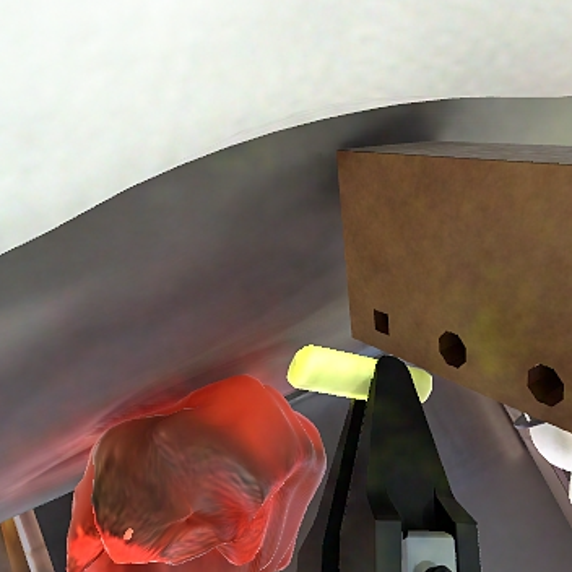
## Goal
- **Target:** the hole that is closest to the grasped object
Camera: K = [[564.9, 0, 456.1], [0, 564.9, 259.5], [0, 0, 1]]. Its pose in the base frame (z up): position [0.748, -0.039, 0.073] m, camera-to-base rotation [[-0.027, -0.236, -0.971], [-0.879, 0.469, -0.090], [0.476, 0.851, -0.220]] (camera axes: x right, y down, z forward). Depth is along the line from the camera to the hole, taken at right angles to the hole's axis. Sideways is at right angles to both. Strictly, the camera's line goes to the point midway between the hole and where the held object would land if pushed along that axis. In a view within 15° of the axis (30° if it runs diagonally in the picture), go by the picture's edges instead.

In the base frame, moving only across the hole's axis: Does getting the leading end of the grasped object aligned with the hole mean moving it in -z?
Yes

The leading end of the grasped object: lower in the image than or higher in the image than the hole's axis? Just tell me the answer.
Lower

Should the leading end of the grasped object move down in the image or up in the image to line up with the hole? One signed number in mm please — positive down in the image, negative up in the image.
-5.2

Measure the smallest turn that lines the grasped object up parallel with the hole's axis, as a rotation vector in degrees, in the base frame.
[24, -20, 2]

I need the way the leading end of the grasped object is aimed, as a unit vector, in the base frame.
[-0.57, -0.63, 0.52]
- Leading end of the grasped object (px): (424, 388)
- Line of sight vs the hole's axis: 50 degrees
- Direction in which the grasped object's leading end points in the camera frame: [0.82, 0.28, 0.50]
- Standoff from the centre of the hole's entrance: 11.4 mm
